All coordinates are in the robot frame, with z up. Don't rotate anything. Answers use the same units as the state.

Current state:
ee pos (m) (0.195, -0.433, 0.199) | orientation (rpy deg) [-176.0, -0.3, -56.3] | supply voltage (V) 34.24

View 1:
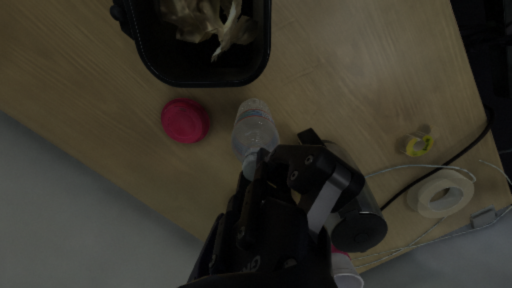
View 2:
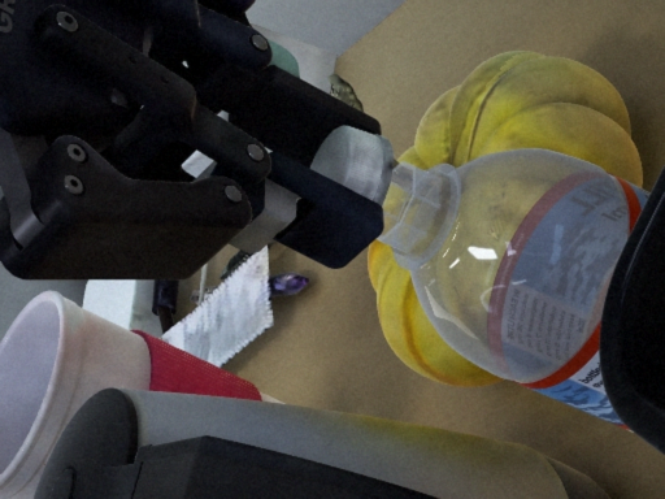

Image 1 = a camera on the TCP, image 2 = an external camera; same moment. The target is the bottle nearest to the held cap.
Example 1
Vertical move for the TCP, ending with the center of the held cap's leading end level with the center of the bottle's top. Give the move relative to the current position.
(0.000, 0.000, -0.008)

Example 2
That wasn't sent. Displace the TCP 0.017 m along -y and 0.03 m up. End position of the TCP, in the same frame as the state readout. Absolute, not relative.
(0.195, -0.450, 0.229)
